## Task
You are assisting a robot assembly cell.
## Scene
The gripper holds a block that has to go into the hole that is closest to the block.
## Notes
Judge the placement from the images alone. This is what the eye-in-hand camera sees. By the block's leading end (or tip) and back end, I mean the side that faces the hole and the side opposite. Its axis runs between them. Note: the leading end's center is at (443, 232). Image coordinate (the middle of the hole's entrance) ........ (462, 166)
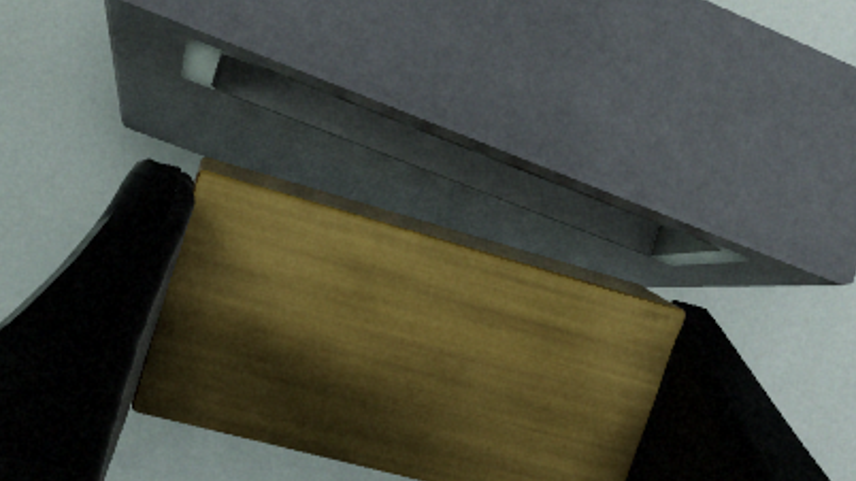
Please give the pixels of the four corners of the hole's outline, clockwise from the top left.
(220, 52), (724, 250), (651, 255), (210, 86)

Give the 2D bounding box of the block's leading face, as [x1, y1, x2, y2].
[198, 154, 689, 311]

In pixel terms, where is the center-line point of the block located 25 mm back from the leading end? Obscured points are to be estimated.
(379, 429)

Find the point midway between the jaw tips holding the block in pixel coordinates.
(416, 290)

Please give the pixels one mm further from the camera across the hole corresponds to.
1.7

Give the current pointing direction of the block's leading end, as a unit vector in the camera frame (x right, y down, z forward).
[0.30, -0.94, -0.15]

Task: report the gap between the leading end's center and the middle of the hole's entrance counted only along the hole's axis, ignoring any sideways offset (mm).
8 mm

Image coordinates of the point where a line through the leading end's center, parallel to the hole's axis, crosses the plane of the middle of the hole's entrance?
(466, 164)

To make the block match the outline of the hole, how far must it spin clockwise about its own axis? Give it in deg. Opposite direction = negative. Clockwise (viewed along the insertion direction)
0

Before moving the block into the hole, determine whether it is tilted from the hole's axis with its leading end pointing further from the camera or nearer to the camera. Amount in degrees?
Nearer, 14°

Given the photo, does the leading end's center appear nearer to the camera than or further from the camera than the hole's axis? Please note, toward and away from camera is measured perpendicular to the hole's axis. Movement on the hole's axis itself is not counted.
Nearer

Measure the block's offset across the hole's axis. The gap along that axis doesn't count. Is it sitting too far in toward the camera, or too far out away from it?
Too far in toward the camera

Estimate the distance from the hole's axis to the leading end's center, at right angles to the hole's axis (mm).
2 mm
